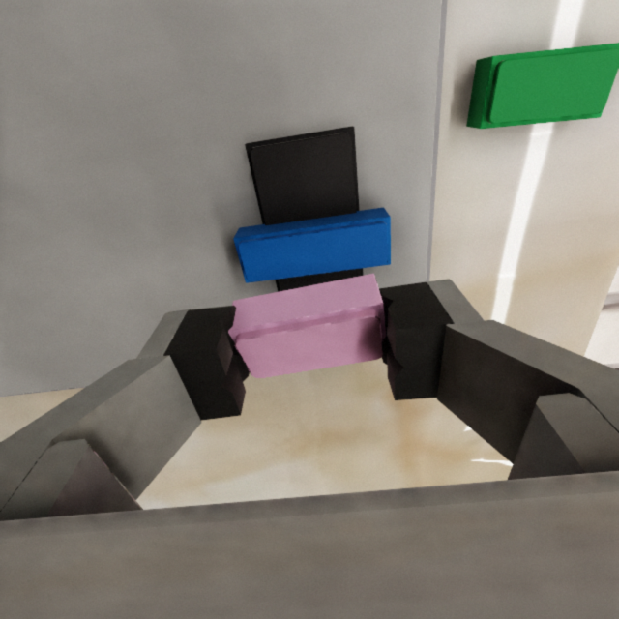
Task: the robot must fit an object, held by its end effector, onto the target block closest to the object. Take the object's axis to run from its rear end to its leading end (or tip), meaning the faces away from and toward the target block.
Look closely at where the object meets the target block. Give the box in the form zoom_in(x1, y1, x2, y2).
zoom_in(150, 160, 480, 490)
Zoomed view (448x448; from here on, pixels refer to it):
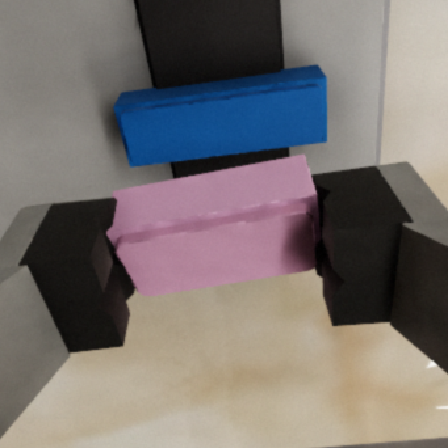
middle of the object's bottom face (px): (216, 207)
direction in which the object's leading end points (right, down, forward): [-0.04, -0.67, 0.74]
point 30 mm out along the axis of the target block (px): (225, 197)
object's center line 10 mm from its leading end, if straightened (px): (216, 243)
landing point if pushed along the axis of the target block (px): (215, 136)
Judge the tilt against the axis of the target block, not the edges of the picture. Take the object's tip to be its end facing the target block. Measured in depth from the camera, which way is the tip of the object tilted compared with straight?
Toward the camera
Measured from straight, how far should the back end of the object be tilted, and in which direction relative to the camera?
10°, toward the camera
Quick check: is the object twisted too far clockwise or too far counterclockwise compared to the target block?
counterclockwise
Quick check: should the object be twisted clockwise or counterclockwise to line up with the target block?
clockwise
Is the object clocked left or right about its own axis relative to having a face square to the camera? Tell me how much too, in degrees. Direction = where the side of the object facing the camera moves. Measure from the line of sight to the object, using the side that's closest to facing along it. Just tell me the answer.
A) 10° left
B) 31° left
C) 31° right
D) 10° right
A
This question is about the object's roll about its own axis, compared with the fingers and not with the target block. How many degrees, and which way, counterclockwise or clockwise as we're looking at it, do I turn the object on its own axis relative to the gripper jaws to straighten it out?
5 degrees clockwise
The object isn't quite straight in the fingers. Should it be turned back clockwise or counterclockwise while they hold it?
It should be turned back clockwise, 5 degrees.
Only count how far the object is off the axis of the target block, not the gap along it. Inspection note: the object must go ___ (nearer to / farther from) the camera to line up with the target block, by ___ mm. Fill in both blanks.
Nearer to, 1.9 mm
